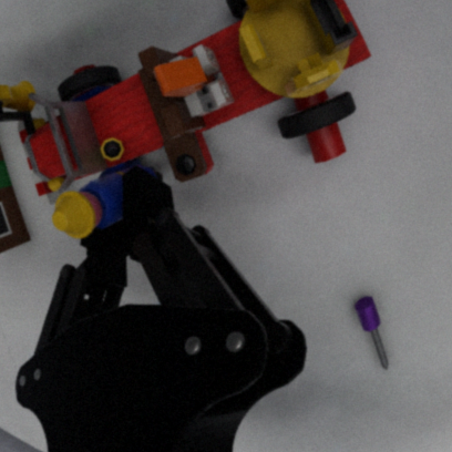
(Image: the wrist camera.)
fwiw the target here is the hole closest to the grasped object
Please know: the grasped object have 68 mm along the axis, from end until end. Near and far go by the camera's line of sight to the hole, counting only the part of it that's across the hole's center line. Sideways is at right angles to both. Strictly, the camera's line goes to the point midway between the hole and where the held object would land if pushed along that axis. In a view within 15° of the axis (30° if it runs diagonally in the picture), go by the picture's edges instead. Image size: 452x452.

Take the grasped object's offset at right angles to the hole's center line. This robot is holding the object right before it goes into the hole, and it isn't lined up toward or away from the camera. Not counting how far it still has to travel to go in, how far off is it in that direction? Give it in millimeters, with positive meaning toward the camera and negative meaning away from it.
+2 mm
